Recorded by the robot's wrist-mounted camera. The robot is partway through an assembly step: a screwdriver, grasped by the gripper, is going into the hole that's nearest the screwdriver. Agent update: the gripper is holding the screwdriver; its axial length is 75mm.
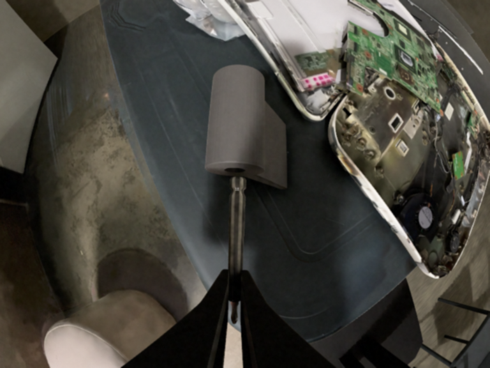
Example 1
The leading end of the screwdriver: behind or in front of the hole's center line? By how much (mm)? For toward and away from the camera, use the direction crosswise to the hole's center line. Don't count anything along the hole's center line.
Unclear from this view: probably between 8.0 mm in front and 2.0 mm behind. I'd look again from closer, or from another side.
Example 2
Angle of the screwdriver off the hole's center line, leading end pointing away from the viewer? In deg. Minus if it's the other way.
-3
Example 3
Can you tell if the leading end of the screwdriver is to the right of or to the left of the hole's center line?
Right
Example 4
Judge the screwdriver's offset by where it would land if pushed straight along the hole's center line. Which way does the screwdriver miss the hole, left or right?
right
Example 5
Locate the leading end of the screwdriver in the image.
(238, 177)
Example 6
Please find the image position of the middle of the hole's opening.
(234, 170)
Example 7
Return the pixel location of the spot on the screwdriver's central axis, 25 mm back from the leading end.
(236, 229)
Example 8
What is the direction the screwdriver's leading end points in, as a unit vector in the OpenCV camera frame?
[0.03, -0.99, 0.12]
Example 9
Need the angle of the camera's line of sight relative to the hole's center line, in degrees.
77
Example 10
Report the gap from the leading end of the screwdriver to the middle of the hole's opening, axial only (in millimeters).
4.6
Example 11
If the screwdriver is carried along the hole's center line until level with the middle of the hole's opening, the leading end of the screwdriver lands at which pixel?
(238, 168)
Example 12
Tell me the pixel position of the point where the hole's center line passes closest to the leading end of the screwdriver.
(234, 179)
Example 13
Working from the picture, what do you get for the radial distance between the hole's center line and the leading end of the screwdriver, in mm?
4.3
